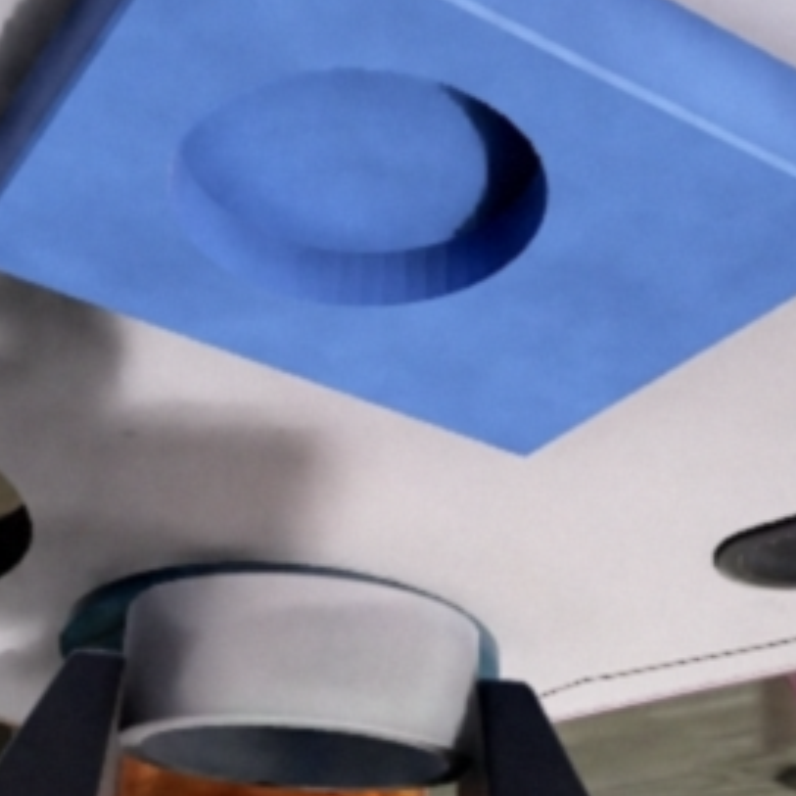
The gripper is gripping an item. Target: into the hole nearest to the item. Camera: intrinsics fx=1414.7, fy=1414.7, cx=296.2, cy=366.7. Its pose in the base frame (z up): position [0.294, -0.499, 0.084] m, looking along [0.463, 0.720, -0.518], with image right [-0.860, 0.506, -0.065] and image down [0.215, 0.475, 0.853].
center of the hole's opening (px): x=355, y=201
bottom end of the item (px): x=302, y=625
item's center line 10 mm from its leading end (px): x=293, y=756
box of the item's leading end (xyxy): [128, 570, 478, 669]
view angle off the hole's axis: 52°
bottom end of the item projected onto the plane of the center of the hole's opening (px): x=325, y=280
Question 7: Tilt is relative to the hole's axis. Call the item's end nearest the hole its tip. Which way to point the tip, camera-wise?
Away from the camera.
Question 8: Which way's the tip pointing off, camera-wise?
Toward the camera.
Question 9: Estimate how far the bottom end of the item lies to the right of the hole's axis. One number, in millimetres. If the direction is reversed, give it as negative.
-2.2
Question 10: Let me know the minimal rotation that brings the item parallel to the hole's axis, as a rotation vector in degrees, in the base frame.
[4, -3, 0]
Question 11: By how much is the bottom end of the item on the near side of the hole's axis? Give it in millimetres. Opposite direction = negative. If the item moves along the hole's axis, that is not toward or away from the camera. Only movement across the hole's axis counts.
-11.8
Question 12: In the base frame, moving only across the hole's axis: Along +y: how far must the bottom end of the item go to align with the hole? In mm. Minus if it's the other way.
-9.0
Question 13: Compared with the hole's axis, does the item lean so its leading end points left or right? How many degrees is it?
0°
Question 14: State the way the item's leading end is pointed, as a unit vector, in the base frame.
[-0.05, -0.08, -1.00]
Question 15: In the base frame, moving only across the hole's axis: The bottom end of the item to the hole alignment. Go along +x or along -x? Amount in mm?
-x, 7.9 mm
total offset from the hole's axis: 12.0 mm
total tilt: 5°
